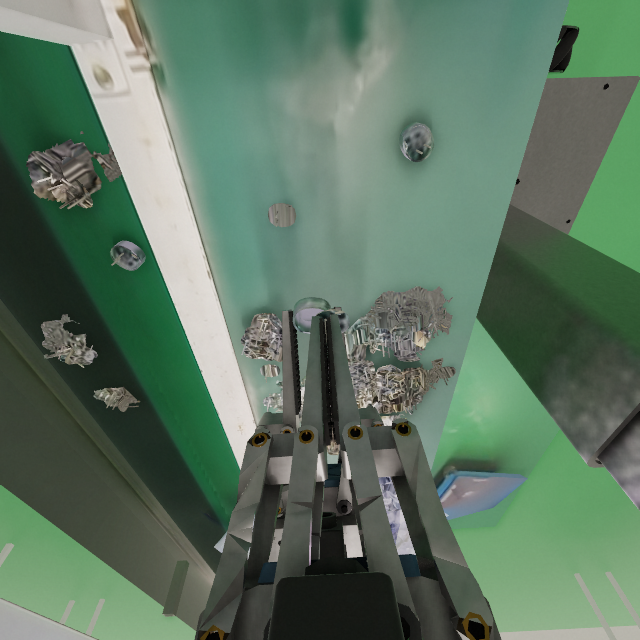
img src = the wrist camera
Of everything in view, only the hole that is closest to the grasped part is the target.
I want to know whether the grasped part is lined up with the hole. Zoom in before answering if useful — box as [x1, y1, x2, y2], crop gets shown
[260, 240, 390, 370]
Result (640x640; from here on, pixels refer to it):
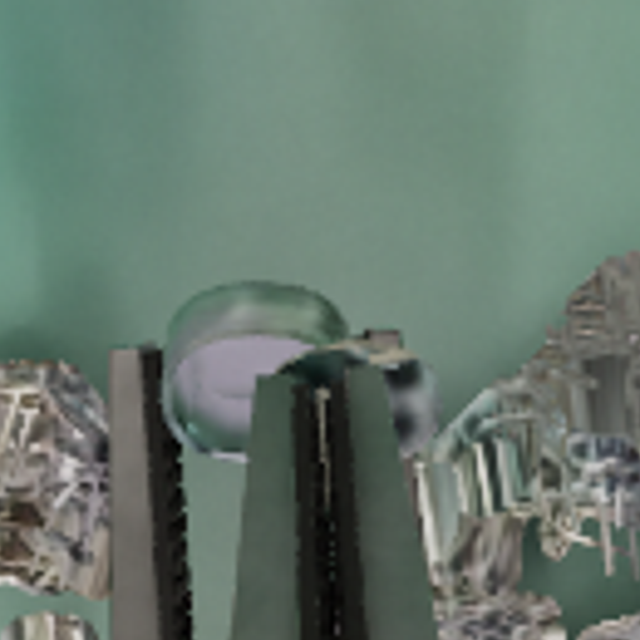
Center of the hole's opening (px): [257, 398]
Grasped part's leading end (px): [351, 404]
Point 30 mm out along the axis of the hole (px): [259, 542]
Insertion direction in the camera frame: [-0.03, -0.58, 0.81]
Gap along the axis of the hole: 6.9 mm
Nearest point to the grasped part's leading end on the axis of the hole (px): [258, 428]
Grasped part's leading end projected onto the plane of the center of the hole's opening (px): [348, 375]
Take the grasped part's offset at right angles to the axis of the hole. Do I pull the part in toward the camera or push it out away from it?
Push it out away from the camera, 3.0 mm.
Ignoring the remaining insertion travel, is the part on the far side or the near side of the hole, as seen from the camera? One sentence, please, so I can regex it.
It is on the near side.
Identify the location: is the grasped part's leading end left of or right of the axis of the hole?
Right
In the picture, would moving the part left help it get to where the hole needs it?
Yes
